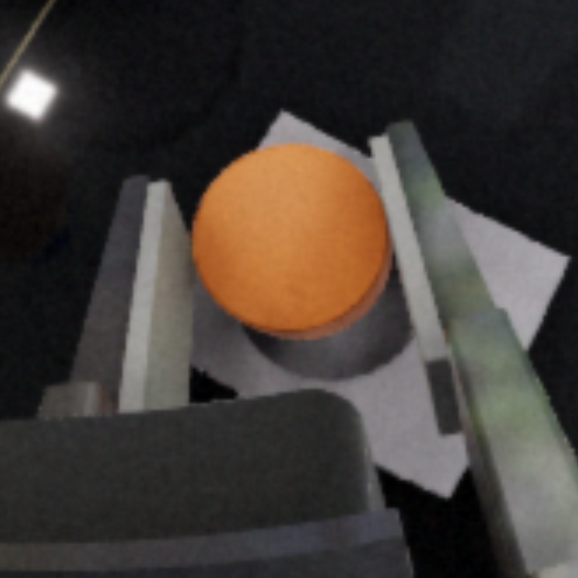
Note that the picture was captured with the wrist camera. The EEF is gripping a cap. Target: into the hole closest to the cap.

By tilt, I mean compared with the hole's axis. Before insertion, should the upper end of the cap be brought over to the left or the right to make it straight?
right

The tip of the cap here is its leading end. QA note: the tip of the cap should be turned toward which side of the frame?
Left

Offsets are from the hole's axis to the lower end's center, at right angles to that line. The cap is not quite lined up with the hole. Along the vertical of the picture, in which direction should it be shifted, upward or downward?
Downward

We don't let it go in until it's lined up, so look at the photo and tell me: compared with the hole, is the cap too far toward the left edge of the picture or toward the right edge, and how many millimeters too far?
Toward the left edge, 5.7 mm

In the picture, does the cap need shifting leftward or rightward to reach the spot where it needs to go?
It needs shifting rightward.

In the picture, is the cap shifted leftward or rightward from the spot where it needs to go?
It's shifted leftward.
